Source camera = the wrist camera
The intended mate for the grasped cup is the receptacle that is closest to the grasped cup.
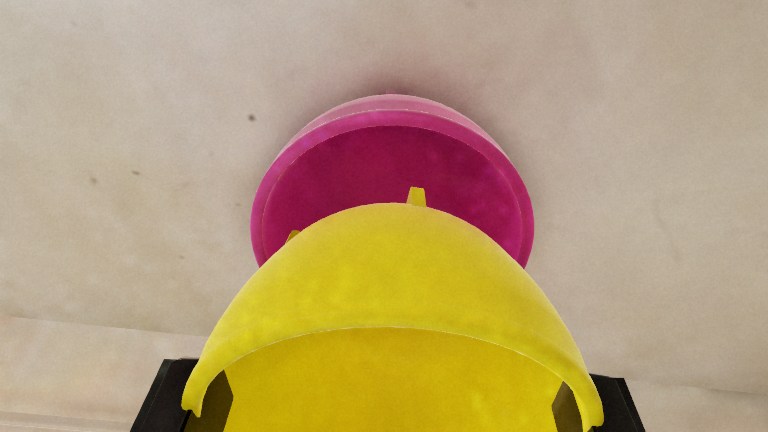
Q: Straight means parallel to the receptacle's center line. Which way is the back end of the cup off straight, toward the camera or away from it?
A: Away from the camera, by 5.2°.
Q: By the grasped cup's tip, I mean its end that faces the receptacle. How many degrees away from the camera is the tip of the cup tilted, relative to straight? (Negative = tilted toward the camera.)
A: -5.2°
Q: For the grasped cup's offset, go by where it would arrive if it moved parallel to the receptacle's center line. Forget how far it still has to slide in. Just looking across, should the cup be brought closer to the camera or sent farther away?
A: closer
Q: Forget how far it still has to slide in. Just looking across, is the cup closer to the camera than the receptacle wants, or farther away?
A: farther away
